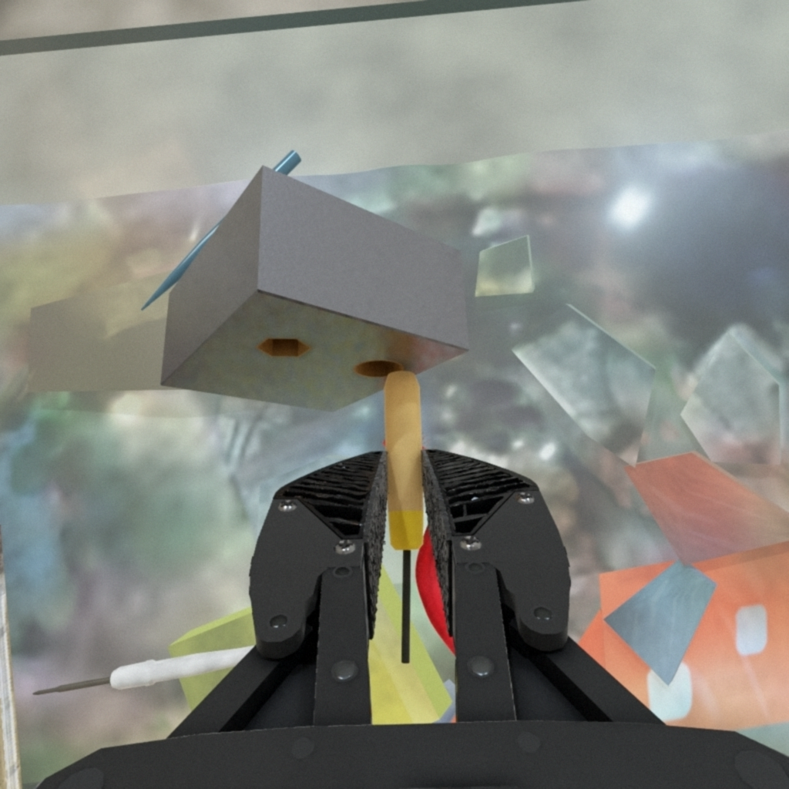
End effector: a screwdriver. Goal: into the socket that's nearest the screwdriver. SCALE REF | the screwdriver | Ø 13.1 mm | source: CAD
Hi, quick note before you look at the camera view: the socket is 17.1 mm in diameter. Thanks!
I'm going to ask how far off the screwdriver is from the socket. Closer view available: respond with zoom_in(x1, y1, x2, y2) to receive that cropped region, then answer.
zoom_in(300, 310, 500, 510)
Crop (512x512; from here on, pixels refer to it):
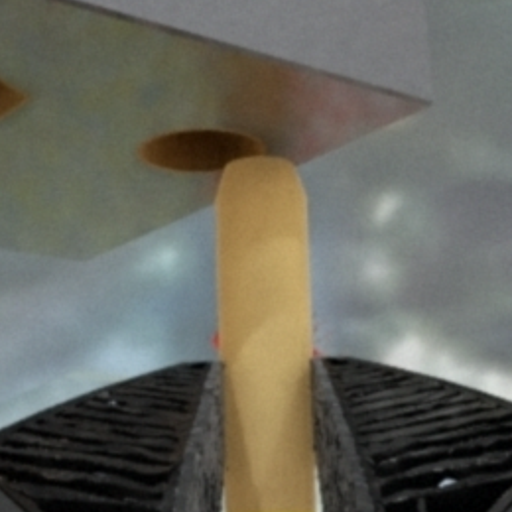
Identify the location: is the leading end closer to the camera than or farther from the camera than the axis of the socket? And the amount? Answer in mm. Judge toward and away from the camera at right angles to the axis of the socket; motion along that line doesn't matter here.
2.3 mm farther
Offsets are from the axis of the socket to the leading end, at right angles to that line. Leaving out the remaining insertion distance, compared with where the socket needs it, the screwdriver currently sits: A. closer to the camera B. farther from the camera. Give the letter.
B
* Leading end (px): (259, 167)
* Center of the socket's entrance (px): (201, 151)
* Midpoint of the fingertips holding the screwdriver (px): (267, 390)
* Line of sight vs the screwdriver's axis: 71°
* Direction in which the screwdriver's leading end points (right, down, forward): [-0.03, -0.96, 0.29]
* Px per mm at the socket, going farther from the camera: 2.4
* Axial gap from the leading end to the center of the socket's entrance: 2.0 mm
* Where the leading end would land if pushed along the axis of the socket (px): (259, 155)
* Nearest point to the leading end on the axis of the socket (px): (202, 164)
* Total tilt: 1°
